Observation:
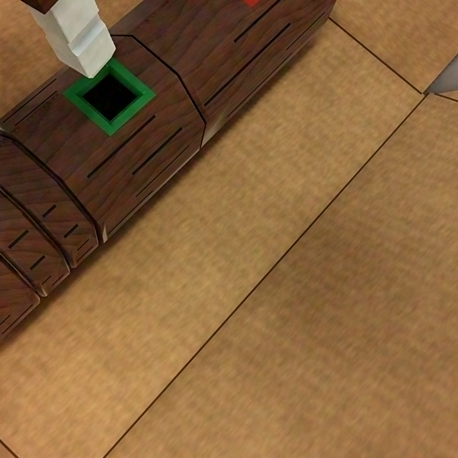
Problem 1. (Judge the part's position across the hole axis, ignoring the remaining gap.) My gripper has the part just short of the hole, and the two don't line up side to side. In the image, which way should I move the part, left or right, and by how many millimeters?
Right, 4 mm
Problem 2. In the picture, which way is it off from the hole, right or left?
left
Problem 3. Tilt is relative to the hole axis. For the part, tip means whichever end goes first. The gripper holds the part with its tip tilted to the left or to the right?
The tip is tilted to the right.
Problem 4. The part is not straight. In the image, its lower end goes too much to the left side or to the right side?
right
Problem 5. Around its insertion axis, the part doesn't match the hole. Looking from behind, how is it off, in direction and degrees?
Counter-clockwise by 4.7°
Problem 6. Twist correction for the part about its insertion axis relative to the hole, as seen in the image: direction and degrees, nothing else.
clockwise 4.7°
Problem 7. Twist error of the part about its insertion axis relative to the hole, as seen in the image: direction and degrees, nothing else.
counterclockwise 4.7°
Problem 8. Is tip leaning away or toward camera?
toward
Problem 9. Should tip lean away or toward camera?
away
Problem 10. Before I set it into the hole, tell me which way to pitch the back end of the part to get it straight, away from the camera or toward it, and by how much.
Toward the camera by 4.1°
